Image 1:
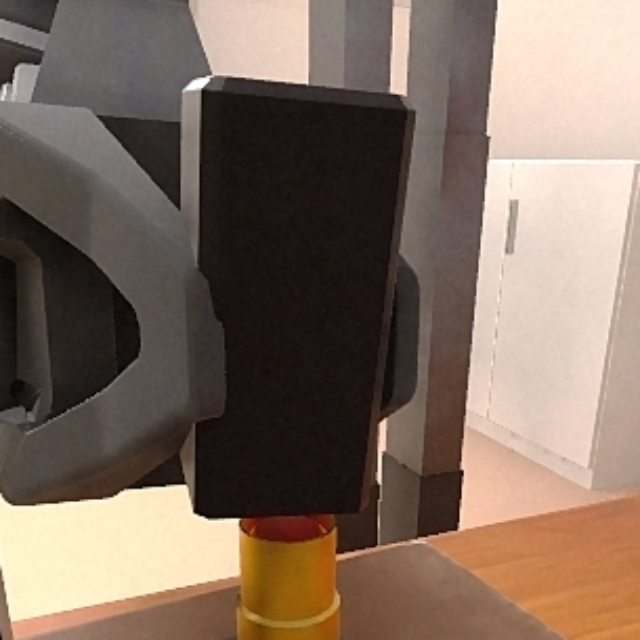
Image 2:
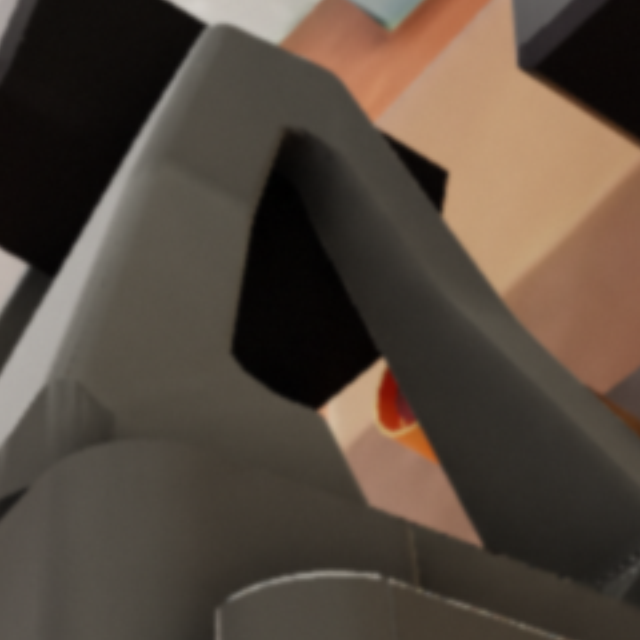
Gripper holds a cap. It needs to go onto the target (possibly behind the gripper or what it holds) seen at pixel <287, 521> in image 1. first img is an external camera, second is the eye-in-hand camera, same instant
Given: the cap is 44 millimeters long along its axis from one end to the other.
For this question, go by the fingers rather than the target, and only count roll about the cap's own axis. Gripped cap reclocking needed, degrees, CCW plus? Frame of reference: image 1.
+7°

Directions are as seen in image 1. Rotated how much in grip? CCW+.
-7°

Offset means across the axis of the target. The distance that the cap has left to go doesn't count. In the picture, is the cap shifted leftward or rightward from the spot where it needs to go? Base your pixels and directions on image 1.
It's shifted leftward.

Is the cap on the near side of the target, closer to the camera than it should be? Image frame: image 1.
Yes

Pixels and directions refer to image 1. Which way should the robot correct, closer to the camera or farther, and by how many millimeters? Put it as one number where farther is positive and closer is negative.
+3.8 mm

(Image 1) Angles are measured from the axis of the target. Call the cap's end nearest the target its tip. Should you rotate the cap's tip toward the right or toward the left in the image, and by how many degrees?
Toward the right, 4°

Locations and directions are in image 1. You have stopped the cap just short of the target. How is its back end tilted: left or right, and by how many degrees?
Right, 4°

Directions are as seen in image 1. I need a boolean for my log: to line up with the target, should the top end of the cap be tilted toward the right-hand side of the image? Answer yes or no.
no

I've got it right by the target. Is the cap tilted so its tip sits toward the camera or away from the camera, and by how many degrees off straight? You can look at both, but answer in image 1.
Tip away from the camera, 3°

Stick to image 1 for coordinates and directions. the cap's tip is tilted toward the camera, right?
no
